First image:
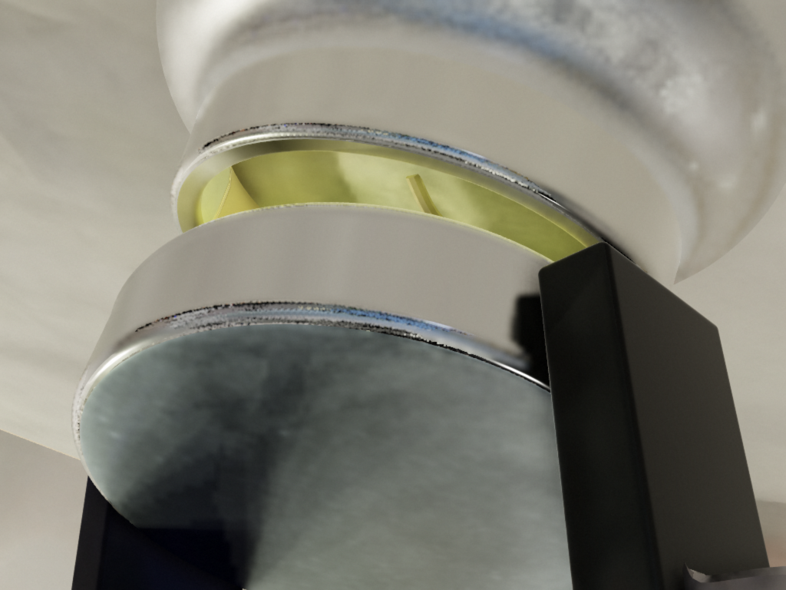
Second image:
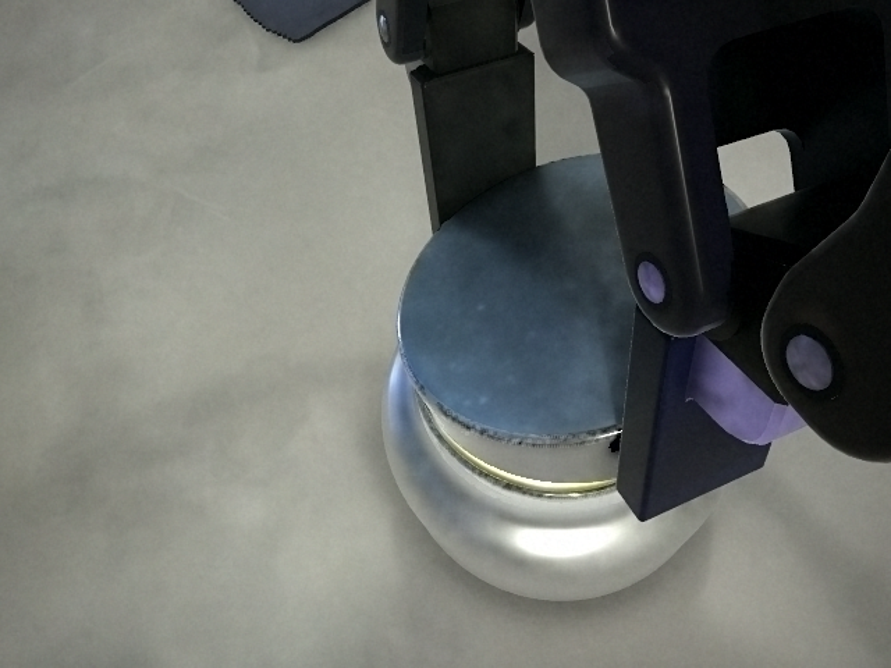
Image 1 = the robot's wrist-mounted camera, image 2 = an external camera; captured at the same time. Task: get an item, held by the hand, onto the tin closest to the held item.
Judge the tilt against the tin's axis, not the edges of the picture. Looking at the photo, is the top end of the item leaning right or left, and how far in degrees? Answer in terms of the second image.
Left, 14°

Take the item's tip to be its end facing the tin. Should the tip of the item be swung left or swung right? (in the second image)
It should be swung left.

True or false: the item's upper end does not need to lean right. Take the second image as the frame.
false

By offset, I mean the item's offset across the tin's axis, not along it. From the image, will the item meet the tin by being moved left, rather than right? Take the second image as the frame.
Yes

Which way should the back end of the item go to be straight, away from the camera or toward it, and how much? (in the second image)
Toward the camera, 9 degrees.

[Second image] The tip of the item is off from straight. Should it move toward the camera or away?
away

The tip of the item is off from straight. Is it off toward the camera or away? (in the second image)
toward
